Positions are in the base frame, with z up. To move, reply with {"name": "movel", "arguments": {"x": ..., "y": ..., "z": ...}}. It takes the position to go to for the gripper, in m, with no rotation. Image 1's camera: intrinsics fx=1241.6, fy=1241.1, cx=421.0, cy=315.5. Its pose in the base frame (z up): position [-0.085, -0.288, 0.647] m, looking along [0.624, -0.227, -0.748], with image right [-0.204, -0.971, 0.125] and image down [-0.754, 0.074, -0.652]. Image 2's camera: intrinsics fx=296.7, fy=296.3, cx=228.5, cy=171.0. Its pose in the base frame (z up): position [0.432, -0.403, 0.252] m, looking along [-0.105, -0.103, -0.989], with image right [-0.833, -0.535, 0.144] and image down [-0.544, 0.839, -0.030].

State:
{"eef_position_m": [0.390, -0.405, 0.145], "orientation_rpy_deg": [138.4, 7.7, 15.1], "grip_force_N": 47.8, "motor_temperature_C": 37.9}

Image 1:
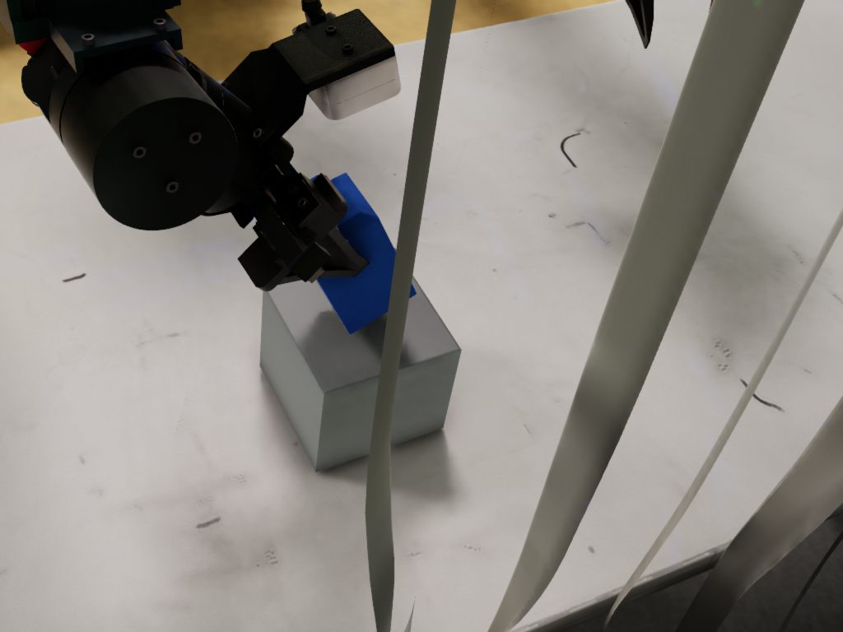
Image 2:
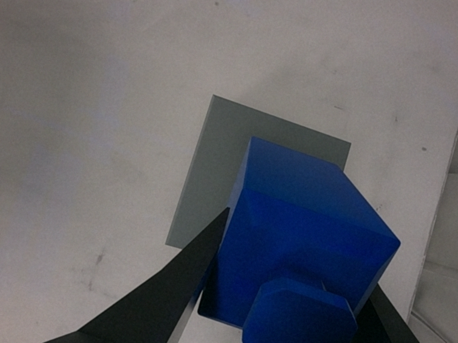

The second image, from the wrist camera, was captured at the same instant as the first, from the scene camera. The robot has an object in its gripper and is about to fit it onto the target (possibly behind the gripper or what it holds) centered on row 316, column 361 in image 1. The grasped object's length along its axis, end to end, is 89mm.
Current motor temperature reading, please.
37.9 C
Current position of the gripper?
[0.390, -0.405, 0.145]
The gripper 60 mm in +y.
{"name": "movel", "arguments": {"x": 0.390, "y": -0.345, "z": 0.145}}
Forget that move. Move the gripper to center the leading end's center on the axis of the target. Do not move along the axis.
{"name": "movel", "arguments": {"x": 0.391, "y": -0.403, "z": 0.145}}
